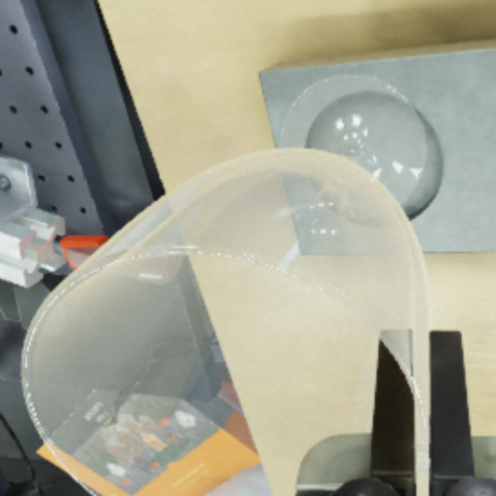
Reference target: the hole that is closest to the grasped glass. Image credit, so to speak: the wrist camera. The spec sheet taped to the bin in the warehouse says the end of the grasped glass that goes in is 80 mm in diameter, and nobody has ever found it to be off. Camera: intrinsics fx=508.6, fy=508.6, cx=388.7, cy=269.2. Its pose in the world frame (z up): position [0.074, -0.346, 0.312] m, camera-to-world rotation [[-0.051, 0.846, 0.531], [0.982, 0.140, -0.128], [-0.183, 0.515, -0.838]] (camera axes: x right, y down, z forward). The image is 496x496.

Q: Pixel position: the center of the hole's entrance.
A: [372, 164]
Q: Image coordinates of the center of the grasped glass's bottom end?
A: [353, 150]
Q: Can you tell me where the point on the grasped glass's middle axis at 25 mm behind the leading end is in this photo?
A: [347, 163]
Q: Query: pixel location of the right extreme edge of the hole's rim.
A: [443, 169]
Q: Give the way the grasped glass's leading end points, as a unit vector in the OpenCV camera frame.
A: [0.06, -0.47, 0.88]
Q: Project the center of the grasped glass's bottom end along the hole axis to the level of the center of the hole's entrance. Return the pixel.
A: [359, 143]
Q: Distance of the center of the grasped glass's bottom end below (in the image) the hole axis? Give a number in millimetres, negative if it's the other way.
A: -12.3
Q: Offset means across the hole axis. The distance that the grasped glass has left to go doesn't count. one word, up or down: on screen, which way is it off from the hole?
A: up
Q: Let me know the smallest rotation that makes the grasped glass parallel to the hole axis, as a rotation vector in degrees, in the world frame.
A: [7, 4, 0]
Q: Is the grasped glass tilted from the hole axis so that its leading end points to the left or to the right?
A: left
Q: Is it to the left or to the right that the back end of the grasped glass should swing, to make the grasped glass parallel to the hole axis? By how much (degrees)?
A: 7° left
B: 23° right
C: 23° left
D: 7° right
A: A
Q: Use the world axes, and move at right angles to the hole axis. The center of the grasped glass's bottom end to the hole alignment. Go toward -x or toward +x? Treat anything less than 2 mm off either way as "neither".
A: +x
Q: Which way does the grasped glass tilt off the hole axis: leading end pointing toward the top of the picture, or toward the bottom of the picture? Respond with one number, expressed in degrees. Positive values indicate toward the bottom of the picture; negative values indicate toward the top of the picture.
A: 4
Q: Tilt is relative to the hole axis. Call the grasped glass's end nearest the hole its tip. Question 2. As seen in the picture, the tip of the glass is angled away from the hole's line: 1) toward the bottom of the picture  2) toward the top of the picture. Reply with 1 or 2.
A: 1
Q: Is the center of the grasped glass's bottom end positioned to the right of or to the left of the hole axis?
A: left
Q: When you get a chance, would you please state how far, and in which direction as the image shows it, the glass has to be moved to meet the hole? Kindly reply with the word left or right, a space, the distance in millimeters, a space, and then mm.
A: right 7.7 mm
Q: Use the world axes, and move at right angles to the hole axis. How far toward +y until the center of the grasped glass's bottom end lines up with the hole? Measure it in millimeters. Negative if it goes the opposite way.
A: 8.3
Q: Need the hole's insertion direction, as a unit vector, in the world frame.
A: [0.00, 0.00, -1.00]
